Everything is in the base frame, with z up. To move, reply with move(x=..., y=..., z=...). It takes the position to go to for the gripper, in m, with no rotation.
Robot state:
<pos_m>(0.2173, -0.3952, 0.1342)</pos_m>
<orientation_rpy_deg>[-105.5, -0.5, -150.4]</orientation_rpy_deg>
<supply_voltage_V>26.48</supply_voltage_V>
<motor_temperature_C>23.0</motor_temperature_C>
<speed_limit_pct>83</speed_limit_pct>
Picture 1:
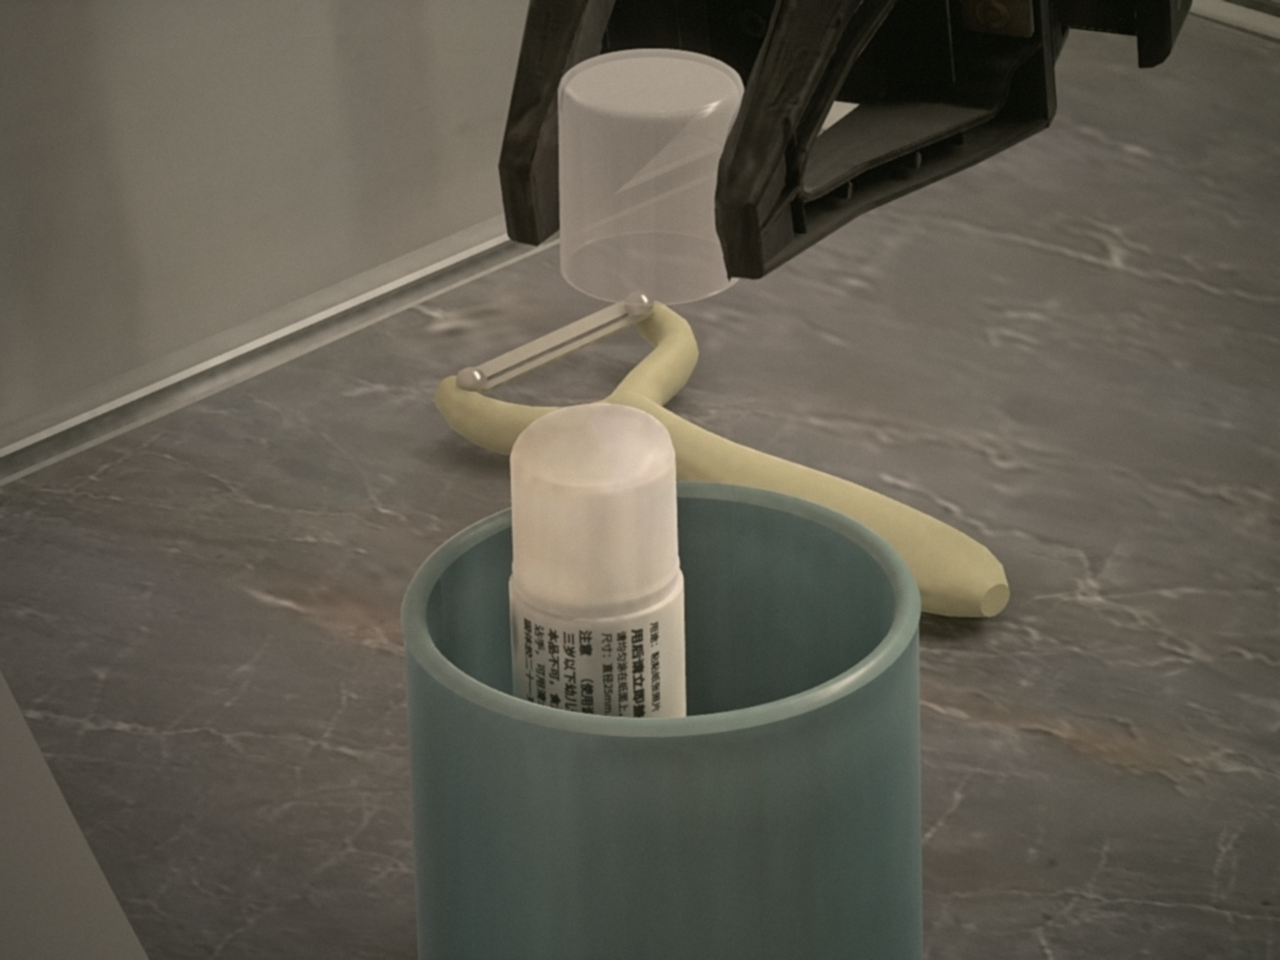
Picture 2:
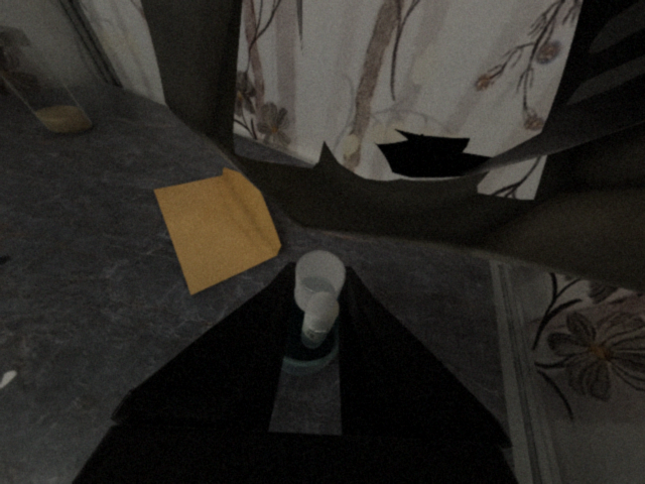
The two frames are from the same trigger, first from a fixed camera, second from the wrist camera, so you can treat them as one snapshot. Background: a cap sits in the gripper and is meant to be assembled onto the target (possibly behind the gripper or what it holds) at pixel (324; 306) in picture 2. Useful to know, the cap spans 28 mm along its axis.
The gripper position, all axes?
(0.2173, -0.3952, 0.1342)
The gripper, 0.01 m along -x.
move(x=0.2073, y=-0.3952, z=0.1342)
